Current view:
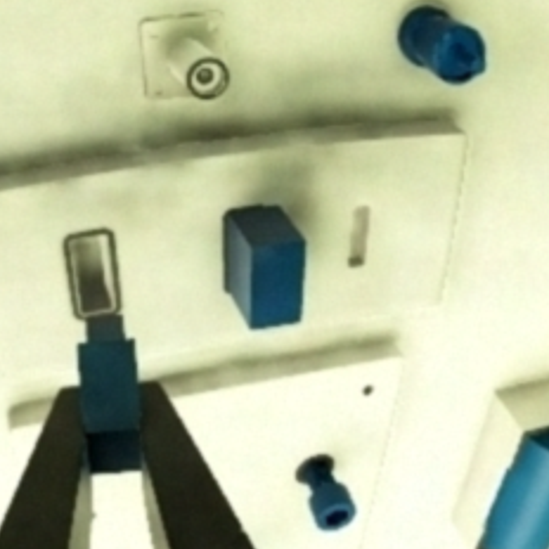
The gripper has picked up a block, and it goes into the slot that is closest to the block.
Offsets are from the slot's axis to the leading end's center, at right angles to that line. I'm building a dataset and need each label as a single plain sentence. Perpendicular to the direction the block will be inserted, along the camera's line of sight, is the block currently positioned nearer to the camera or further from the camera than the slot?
It is positioned nearer to the camera.
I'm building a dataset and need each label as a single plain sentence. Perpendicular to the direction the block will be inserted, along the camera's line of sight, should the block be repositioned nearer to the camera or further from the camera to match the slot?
It should be repositioned further from the camera.
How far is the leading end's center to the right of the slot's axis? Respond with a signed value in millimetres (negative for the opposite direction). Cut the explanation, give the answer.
-1.8
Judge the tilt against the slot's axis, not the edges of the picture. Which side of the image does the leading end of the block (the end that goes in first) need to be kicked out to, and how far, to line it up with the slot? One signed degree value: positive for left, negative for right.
7.6°
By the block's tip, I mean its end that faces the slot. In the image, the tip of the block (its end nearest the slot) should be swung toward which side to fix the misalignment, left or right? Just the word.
left
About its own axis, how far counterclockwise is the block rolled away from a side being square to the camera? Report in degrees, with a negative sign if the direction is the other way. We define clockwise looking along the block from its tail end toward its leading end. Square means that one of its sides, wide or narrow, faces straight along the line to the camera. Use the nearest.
2.1
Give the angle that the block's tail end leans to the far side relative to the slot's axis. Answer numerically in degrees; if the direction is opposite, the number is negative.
-2.4
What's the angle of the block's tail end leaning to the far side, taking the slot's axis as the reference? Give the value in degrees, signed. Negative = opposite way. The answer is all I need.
-2.4
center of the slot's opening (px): (93, 276)
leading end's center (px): (108, 355)
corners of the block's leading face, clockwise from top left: (85, 317), (122, 313), (130, 391), (95, 395)
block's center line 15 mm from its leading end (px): (112, 409)
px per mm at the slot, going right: 4.5
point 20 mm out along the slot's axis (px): (109, 328)
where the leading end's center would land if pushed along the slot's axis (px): (82, 268)
